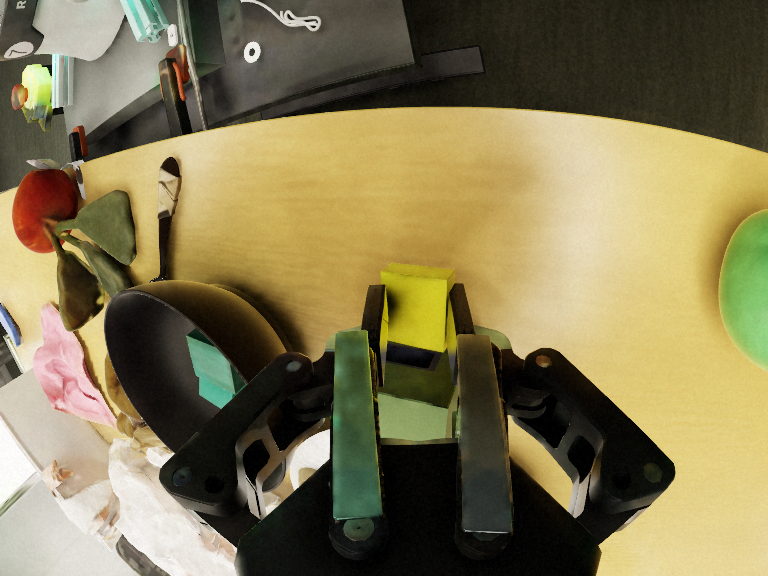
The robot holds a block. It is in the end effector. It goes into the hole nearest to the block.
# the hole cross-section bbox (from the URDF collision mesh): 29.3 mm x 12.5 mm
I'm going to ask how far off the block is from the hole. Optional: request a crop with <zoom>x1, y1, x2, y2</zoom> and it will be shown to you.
<zoom>310, 230, 510, 430</zoom>
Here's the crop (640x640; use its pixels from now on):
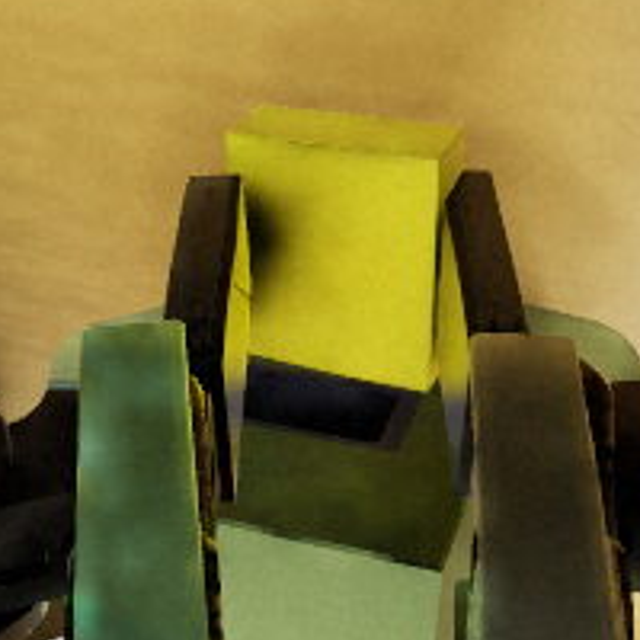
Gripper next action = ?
Turn the block 5 deg anticlockwise, as seen from its back end. Shift the block 7 mm to the left and 7 mm further from the camera. Then guide it straight in.
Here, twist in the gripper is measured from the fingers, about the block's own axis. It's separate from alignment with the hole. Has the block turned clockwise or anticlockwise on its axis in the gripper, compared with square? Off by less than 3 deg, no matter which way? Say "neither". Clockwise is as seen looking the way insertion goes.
clockwise
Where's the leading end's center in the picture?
(344, 354)
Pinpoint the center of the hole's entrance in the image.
(293, 401)
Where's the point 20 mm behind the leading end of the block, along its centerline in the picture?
(344, 220)
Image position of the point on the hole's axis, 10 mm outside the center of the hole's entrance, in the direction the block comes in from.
(292, 343)
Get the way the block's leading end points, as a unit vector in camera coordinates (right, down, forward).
[0.04, 0.92, 0.40]
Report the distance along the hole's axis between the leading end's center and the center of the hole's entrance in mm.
13 mm
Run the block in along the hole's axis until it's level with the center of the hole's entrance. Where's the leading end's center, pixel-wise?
(343, 430)
